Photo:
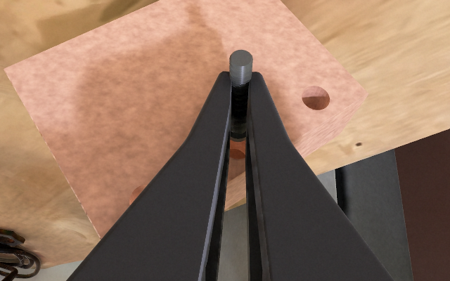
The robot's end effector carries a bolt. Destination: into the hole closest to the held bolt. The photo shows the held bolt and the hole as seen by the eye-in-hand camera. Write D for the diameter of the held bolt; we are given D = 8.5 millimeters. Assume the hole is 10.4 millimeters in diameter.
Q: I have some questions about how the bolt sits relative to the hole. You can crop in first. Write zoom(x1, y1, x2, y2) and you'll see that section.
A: zoom(180, 70, 300, 190)
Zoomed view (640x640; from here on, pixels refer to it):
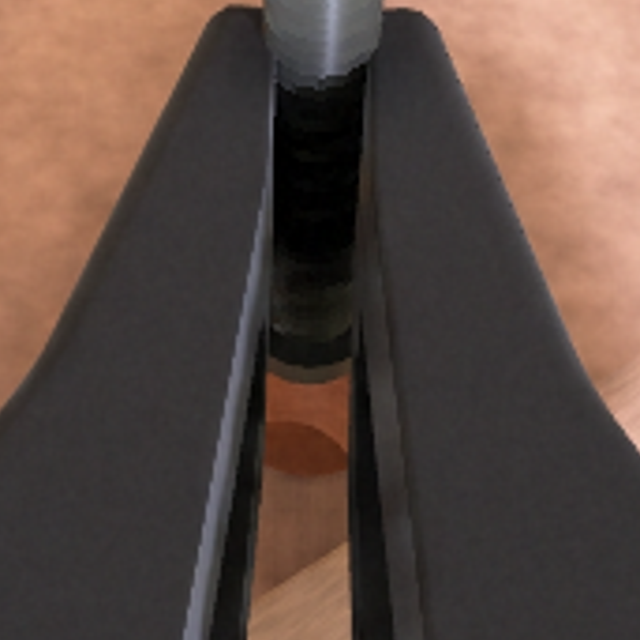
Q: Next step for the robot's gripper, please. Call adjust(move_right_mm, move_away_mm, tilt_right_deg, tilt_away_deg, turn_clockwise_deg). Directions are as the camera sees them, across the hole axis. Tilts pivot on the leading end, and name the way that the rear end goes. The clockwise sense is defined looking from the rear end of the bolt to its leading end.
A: adjust(0.8, -3.5, 5, 2, 0)
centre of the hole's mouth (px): (306, 400)
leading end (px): (309, 334)
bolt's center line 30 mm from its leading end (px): (320, 67)
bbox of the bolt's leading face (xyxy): [242, 274, 376, 395]
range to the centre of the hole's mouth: 14.0 cm
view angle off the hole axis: 26°
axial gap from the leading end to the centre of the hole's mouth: 2.2 mm
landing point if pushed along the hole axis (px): (305, 350)
